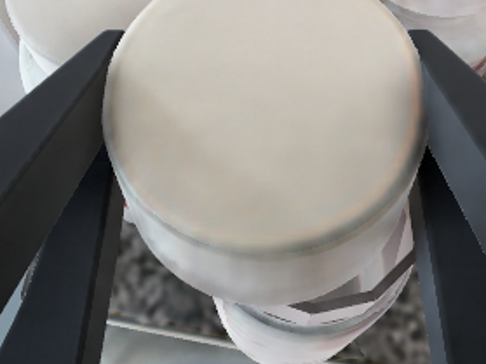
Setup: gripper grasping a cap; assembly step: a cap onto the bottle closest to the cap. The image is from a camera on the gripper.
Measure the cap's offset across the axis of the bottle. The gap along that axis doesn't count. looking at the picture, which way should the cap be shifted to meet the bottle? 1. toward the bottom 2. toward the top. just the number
1
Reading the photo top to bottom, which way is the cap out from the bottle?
Toward the top
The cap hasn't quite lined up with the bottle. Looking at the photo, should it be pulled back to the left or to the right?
It should be pulled back to the right.
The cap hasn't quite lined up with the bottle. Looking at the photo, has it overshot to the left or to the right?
It has overshot to the left.
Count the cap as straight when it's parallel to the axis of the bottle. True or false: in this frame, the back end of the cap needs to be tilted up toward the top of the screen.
False
